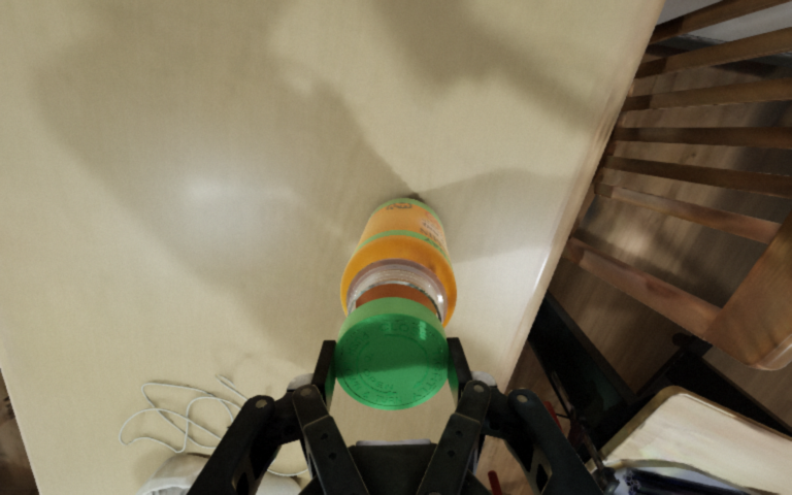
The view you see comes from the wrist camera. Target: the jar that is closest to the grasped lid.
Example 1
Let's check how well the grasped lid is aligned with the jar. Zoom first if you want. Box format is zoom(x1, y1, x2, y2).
zoom(300, 240, 470, 410)
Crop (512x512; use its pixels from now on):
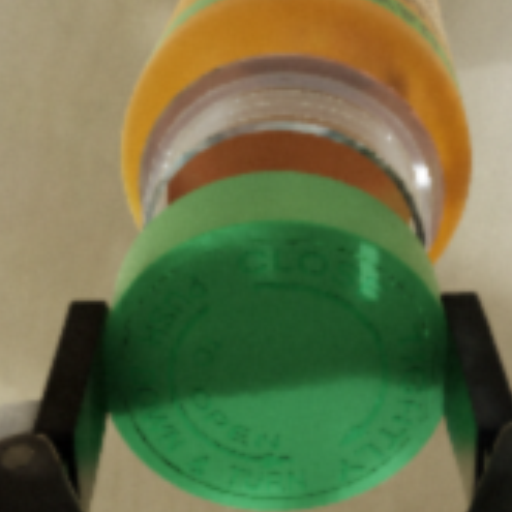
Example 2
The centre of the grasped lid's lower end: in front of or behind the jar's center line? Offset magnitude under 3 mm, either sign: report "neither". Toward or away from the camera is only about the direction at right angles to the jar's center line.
Behind
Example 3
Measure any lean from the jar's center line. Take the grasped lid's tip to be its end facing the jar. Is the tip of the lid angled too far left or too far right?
Too far left
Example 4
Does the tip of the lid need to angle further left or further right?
Further right
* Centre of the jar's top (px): [282, 249]
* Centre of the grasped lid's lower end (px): [277, 316]
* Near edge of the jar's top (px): [297, 120]
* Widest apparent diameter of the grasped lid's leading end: 327 px
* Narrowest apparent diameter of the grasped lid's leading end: 273 px
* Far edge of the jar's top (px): [269, 365]
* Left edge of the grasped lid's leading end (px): [112, 304]
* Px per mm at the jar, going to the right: 4.6
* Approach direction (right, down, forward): [0.06, -0.34, 0.94]
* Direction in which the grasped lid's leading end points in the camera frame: [-0.02, -0.34, 0.94]
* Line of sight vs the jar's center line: 34 deg
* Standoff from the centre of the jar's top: 7 mm
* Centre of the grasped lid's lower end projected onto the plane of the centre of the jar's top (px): [279, 295]
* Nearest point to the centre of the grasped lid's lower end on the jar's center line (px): [280, 269]
